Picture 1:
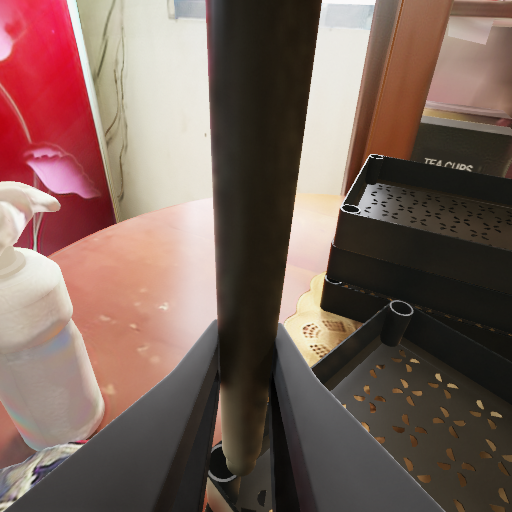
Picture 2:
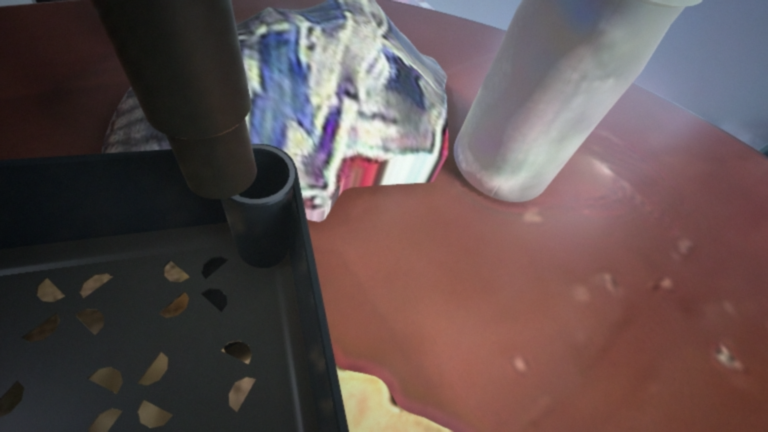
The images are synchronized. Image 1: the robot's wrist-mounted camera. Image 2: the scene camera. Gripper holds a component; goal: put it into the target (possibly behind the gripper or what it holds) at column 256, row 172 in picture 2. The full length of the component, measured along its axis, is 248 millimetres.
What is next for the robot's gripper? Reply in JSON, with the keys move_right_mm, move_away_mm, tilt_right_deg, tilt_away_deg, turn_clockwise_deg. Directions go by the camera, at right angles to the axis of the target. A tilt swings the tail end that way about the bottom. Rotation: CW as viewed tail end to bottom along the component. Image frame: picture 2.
{"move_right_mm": 6.8, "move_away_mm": 4.3, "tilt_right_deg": 4, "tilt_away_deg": -5, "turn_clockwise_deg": 0}
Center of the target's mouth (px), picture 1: [223, 462]
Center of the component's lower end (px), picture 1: [241, 460]
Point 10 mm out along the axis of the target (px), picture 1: [224, 450]
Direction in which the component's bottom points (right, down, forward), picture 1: [-0.05, 0.77, 0.64]
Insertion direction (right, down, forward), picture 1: [-0.06, 0.83, 0.55]
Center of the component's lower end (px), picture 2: [222, 175]
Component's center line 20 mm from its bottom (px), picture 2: [195, 92]
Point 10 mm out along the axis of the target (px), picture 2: [252, 142]
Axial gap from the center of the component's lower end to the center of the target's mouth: 6 mm
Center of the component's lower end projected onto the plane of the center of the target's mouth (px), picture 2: [226, 191]
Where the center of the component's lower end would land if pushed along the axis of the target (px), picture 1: [240, 466]

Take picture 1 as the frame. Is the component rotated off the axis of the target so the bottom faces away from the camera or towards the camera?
Away

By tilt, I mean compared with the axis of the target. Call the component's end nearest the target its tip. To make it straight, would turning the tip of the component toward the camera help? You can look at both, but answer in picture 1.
Yes

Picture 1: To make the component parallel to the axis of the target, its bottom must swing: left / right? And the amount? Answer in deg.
1° left

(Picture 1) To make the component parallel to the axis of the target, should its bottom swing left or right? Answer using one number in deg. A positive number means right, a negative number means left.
-1
